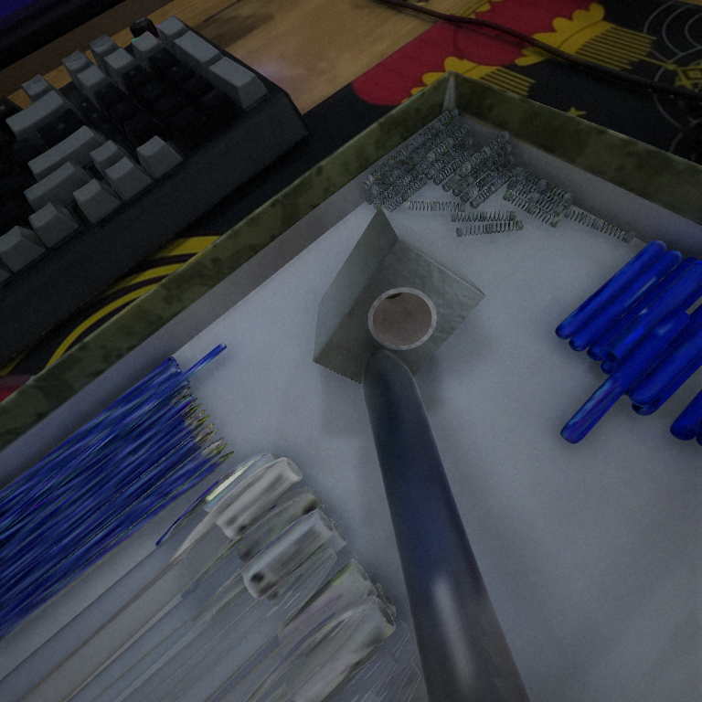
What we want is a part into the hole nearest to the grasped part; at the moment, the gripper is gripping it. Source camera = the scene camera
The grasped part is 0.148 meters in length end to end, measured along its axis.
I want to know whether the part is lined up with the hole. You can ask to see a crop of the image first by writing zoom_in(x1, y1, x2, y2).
zoom_in(260, 240, 530, 510)
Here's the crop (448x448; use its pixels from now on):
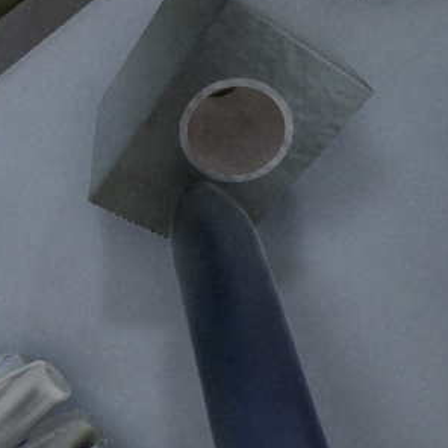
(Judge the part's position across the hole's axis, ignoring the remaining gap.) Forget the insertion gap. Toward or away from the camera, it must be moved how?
Toward the camera
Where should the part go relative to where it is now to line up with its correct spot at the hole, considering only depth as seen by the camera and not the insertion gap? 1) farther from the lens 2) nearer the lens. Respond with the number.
2
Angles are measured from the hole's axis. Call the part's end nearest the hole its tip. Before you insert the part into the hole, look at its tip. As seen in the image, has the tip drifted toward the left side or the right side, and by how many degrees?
The left side, 3.2 degrees
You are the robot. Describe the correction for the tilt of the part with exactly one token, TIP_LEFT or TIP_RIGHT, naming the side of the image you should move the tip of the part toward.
TIP_RIGHT
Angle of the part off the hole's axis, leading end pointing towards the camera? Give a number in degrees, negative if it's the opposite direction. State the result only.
5.2
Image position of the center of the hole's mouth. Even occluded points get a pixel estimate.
[236, 133]
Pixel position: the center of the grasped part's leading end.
[199, 195]
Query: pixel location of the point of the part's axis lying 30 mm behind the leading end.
[243, 346]
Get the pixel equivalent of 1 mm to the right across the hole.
6.3
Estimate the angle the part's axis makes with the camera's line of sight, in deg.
39.9 deg
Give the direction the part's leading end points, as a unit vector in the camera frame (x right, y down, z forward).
[-0.11, -0.60, 0.79]
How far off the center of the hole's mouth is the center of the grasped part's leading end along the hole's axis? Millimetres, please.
3 mm
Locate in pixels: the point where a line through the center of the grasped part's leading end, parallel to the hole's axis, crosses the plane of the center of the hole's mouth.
[197, 184]
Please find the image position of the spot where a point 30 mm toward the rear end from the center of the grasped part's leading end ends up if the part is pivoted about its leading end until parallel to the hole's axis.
[225, 336]
